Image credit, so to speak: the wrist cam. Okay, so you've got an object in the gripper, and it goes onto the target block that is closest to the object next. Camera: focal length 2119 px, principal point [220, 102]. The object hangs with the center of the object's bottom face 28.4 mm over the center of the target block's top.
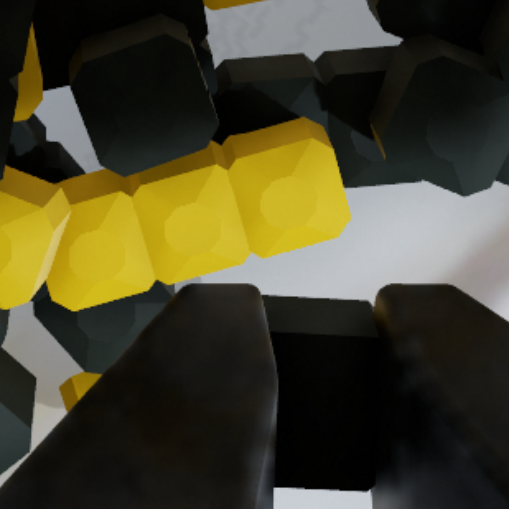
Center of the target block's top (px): [194, 229]
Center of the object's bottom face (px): [308, 371]
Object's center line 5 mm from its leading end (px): [316, 403]
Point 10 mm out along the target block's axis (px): [206, 281]
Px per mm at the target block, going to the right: 14.8
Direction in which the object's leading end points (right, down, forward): [-0.04, -0.21, 0.98]
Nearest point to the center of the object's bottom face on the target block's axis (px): [233, 401]
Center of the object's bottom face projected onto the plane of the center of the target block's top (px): [255, 205]
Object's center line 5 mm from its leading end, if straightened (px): [320, 409]
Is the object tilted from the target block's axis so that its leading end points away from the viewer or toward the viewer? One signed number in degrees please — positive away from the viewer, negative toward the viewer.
4
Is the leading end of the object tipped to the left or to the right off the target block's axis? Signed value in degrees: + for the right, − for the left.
1
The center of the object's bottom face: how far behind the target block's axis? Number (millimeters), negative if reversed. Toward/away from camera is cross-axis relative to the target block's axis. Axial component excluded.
-0.5
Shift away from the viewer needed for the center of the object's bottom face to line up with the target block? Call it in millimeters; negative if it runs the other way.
0.5
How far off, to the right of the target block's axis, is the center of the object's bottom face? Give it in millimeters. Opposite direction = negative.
4.4
